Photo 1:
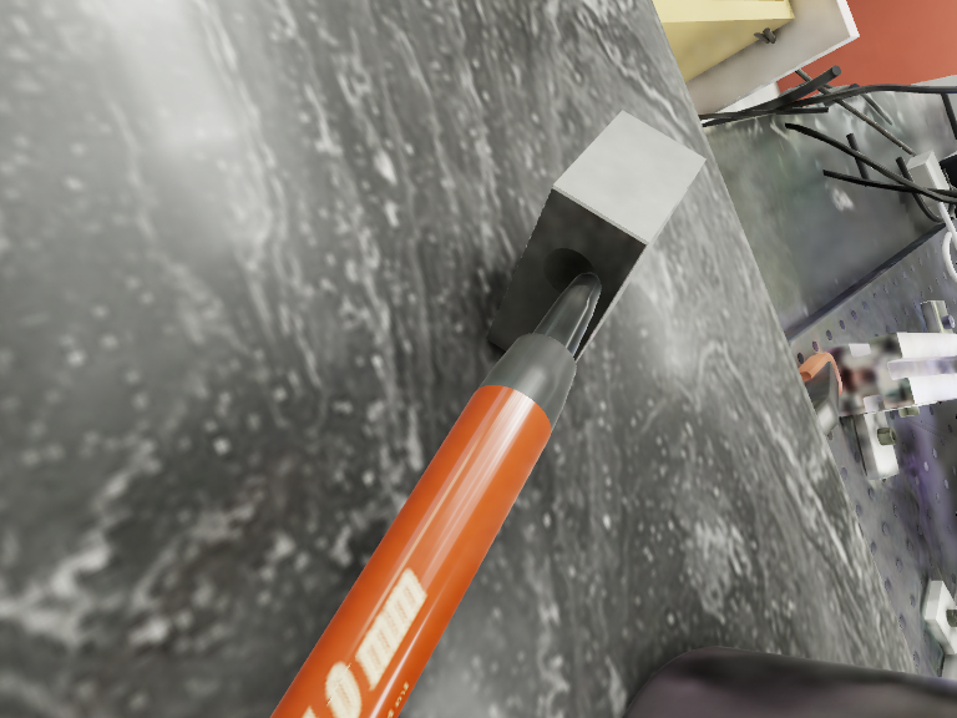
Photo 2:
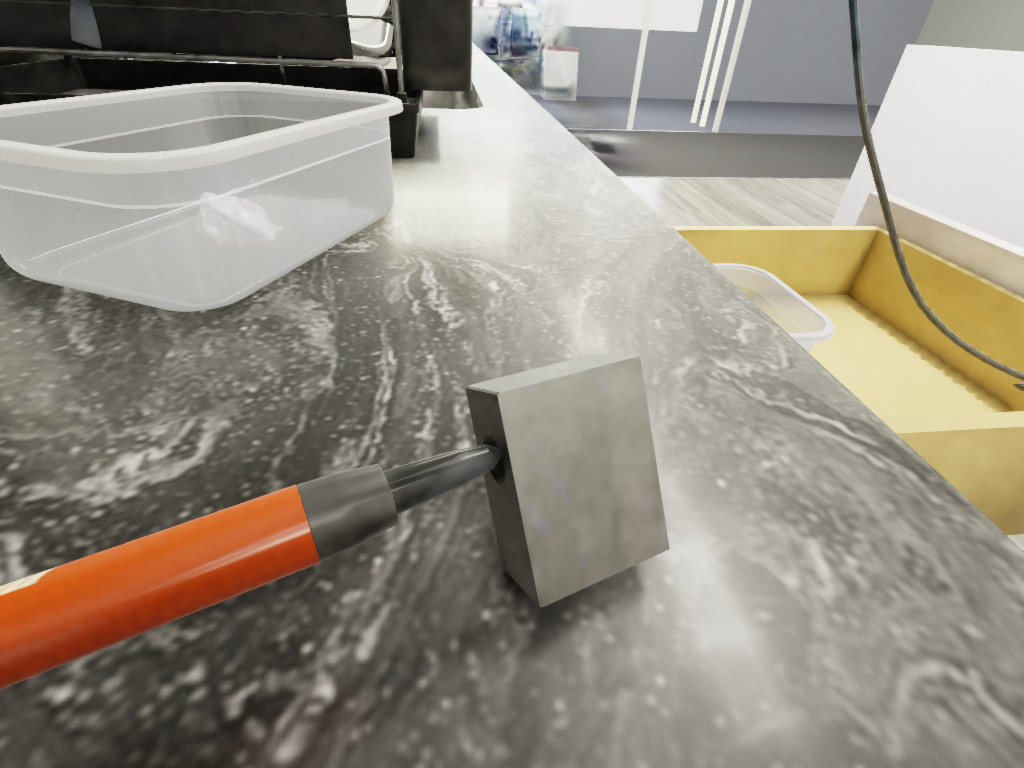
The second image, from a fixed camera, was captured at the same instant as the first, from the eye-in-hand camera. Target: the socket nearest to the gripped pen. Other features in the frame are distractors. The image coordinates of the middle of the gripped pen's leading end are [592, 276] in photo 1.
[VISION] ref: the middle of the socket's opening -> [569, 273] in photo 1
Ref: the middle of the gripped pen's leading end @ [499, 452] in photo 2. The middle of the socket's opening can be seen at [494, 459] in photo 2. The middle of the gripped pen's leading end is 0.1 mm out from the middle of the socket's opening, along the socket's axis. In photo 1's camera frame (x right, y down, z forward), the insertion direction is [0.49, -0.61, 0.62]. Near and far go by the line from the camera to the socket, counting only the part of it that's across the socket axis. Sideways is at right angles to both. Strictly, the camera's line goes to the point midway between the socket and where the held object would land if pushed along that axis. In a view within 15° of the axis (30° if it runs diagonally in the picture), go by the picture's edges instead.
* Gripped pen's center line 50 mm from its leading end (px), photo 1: [471, 483]
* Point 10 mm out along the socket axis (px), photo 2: [448, 474]
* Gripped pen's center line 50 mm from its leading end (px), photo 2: [218, 556]
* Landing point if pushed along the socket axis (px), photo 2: [499, 452]
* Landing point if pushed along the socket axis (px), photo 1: [592, 276]

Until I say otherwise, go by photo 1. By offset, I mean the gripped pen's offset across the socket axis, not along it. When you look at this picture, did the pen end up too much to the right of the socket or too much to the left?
right

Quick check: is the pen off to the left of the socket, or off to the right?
It's off to the right.

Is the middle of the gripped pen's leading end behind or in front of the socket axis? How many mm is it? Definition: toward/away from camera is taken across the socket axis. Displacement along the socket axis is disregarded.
In front, 2.9 mm

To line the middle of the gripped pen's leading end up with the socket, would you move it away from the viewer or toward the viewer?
Away

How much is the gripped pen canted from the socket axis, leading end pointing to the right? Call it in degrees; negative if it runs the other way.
-4

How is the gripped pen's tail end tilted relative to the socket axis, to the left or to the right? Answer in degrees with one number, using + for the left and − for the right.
-4

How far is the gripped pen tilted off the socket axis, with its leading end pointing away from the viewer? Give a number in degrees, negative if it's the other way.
-1

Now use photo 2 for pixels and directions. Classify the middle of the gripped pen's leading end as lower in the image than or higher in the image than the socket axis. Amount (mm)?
Higher, 1.1 mm

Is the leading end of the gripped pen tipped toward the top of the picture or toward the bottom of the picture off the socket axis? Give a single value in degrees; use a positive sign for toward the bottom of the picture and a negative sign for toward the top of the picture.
-3

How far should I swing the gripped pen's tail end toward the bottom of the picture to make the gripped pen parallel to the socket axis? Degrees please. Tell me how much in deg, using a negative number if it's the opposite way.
-3
